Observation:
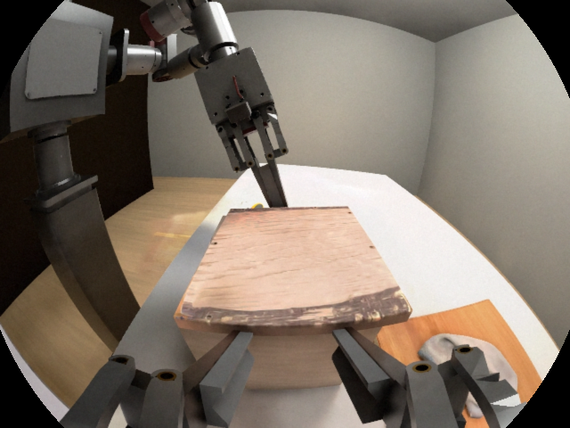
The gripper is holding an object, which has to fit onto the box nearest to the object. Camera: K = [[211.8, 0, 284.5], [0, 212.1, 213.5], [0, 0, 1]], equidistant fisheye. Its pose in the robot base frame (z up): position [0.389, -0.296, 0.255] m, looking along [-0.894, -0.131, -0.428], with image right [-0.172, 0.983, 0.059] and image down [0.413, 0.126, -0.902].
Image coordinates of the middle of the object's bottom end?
(291,255)
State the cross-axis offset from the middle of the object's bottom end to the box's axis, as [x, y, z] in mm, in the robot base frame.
[-7.8, -11.4, 0.0]
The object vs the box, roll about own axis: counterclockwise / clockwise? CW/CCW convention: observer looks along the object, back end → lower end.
clockwise
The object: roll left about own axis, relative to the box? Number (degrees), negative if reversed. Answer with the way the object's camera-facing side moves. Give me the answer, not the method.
+2.3
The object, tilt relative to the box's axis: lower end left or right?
right
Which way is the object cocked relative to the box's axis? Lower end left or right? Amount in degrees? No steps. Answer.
right, 4.9°
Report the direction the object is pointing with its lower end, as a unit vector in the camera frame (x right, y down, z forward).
[0.03, 0.91, 0.41]
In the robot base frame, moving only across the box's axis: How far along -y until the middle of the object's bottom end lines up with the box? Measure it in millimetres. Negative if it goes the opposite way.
+11.4
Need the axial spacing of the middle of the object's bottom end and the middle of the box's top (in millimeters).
8.5 mm
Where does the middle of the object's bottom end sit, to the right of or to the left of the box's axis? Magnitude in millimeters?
right, 10.3 mm
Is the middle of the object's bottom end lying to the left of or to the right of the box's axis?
right
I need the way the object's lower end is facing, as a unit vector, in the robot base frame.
[0.00, 0.09, -1.00]
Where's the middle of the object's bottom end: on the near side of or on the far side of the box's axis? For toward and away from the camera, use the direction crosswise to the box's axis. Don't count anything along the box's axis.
near side
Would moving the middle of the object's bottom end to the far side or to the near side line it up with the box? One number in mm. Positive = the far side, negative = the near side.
+9.2
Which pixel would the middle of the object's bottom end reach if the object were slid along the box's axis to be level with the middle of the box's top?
(290,263)
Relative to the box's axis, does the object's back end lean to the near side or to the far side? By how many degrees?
far side, 0.7°
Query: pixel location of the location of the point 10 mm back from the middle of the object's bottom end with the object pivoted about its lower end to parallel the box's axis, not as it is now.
(292,246)
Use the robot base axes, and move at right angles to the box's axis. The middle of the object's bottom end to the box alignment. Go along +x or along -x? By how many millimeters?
-x, 7.8 mm
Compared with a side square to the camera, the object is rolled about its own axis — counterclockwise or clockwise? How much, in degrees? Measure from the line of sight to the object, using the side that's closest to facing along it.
counterclockwise, 1.1°
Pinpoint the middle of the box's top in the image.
(280,256)
